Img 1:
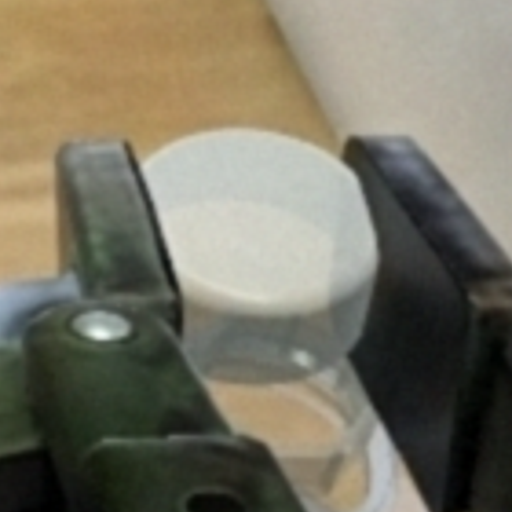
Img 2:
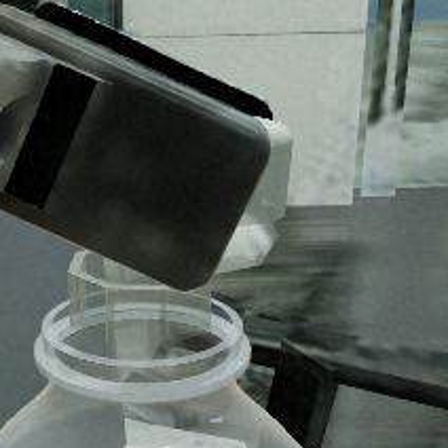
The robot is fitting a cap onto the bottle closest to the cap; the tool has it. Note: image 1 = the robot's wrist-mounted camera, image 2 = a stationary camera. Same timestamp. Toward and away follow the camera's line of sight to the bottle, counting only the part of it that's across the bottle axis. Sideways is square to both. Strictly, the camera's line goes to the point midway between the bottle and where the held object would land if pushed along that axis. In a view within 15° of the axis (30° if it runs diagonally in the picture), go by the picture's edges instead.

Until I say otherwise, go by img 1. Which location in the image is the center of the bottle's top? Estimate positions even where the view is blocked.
(285, 377)

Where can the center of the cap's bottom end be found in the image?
(239, 288)

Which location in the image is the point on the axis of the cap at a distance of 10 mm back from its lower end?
(251, 218)

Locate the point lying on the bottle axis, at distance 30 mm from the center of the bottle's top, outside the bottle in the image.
(364, 177)

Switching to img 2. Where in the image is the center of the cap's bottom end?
(190, 204)

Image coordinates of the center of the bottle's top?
(141, 263)

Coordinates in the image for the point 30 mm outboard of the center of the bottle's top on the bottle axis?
(140, 31)

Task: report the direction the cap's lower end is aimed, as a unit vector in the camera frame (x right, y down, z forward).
[-0.05, 0.95, 0.32]

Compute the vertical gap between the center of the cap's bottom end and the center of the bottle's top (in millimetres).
6.8

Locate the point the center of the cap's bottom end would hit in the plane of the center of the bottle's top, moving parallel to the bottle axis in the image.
(189, 252)

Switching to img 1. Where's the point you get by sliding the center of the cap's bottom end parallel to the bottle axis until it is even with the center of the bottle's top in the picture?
(225, 329)

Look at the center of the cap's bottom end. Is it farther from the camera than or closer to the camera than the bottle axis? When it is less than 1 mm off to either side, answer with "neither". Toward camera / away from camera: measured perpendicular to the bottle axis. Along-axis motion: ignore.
Farther

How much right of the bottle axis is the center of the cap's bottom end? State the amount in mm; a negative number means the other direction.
-7.3

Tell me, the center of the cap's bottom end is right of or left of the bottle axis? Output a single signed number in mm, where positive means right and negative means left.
-7.3

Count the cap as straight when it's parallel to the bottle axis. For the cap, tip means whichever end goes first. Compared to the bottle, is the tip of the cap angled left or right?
Right.

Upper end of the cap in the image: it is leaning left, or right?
left

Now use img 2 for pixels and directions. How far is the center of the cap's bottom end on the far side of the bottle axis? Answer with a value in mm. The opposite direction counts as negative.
4.6
